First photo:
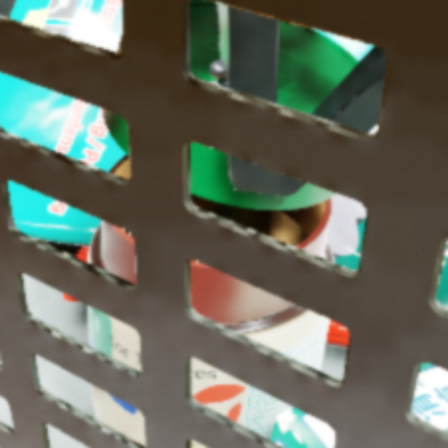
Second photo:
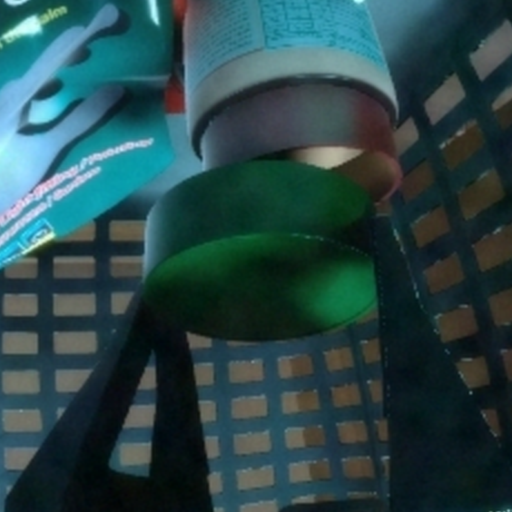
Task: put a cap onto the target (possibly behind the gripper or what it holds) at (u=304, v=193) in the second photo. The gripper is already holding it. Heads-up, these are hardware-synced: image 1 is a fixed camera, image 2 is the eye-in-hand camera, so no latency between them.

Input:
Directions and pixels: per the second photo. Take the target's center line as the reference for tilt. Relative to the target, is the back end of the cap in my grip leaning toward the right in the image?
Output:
No
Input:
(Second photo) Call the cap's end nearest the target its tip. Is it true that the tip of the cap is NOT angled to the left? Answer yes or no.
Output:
yes
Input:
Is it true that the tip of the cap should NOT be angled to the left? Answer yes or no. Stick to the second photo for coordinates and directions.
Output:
no
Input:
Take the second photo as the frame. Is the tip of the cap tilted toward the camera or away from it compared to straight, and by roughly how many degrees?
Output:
Away from the camera, 13°
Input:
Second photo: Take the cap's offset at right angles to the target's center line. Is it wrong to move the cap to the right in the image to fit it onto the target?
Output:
No
